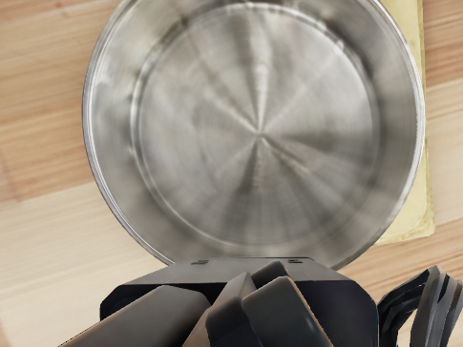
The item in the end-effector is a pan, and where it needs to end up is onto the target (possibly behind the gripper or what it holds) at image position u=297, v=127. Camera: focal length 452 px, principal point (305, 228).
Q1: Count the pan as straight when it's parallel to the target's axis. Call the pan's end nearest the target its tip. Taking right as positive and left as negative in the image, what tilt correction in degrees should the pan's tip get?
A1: -6°
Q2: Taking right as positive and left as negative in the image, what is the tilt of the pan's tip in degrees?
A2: 6°
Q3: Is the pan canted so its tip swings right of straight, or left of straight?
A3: Right
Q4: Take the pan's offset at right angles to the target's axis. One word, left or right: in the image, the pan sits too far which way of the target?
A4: left
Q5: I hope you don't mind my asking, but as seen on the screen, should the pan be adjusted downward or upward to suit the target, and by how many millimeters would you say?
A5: Upward, 1 mm
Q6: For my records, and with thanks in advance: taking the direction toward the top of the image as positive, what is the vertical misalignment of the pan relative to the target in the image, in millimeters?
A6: -1 mm
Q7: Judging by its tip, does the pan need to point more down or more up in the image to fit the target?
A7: up
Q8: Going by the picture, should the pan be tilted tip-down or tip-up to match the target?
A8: tip-up
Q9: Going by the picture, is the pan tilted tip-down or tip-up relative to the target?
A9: tip-down
